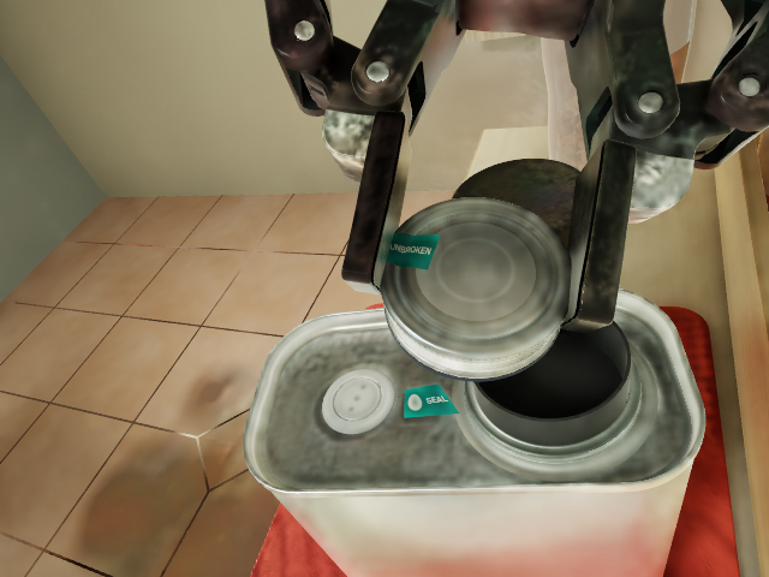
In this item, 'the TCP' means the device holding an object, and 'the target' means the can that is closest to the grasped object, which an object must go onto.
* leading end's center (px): (472, 298)
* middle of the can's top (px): (545, 353)
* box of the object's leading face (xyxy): [383, 228, 563, 381]
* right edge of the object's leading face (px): (562, 293)
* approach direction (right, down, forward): [0.25, 0.69, 0.68]
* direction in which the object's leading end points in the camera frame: [0.08, 0.53, 0.84]
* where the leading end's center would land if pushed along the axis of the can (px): (480, 337)
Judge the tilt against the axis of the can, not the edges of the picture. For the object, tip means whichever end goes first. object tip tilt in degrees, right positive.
-10
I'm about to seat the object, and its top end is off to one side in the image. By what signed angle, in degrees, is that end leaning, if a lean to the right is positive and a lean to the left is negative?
10°
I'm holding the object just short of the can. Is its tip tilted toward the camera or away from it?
Away from the camera.
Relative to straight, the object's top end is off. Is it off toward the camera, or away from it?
toward
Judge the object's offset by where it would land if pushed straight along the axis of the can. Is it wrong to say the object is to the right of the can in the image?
Yes
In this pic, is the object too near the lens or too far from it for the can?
Too far
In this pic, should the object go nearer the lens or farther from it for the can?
Nearer
